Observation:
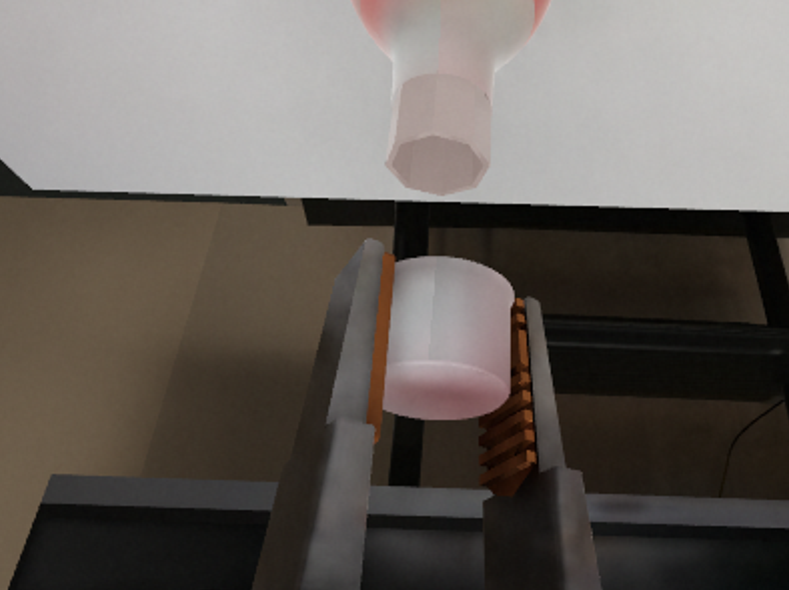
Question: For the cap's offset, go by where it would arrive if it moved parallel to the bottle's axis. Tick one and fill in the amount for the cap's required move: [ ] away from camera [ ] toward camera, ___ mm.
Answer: Toward camera, 6.9 mm
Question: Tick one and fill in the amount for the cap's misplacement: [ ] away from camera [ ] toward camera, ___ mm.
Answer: Away from camera, 6.9 mm
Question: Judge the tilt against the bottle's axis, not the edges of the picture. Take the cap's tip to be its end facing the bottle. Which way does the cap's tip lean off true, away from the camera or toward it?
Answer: Away
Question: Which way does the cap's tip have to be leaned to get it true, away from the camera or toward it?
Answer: Toward
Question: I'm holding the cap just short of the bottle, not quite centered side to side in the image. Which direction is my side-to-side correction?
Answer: Leftward.
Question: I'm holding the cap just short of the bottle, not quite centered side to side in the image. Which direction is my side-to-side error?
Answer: Rightward.
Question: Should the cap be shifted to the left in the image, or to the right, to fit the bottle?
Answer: It should be shifted to the left.
